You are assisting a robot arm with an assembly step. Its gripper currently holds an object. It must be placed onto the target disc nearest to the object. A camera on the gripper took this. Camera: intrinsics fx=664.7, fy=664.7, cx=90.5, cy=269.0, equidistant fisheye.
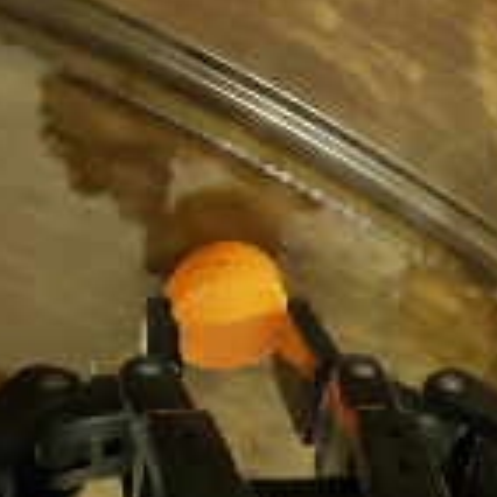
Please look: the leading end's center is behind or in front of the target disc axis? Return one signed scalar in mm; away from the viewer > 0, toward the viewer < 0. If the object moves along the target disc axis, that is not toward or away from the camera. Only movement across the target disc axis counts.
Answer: -4

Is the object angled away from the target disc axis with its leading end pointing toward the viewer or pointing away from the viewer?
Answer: toward

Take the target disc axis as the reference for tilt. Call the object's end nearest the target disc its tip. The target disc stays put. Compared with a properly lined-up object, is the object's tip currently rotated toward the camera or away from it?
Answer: The tip is rotated 8.4° toward the camera.
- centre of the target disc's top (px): (224, 313)
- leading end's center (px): (225, 309)
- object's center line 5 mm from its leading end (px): (227, 322)
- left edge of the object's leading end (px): (165, 318)
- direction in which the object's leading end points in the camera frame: [0.05, -0.64, 0.77]
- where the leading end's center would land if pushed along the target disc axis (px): (224, 302)
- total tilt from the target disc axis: 8.4 deg
